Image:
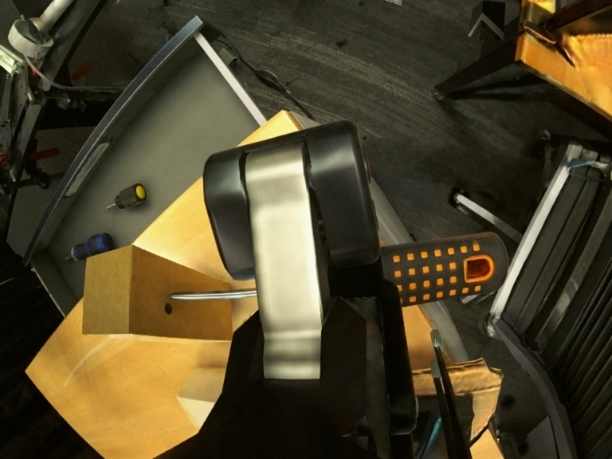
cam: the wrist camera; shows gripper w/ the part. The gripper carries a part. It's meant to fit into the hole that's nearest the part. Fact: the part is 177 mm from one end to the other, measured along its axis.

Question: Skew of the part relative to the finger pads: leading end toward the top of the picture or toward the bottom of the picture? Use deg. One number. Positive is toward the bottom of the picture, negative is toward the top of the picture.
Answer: -2.5
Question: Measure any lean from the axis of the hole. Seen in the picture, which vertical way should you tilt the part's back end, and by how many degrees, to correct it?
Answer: Up, 3.8°
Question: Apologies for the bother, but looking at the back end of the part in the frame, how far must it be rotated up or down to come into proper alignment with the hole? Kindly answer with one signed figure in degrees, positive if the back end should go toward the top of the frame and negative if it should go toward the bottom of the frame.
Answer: +3.8°
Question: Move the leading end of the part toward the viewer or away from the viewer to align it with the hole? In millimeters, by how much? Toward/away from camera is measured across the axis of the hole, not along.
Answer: 0.2 mm toward
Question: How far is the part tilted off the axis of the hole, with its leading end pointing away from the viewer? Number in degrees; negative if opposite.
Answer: -5.3
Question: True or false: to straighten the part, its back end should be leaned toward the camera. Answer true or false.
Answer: true
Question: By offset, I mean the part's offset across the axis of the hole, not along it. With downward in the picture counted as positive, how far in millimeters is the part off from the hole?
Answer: -6.8 mm
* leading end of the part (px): [169, 296]
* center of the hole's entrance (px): [168, 308]
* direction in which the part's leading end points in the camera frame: [-0.98, 0.13, 0.15]
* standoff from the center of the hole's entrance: 1.5 mm
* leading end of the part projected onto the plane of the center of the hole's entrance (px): [167, 296]
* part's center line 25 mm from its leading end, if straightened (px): [204, 291]
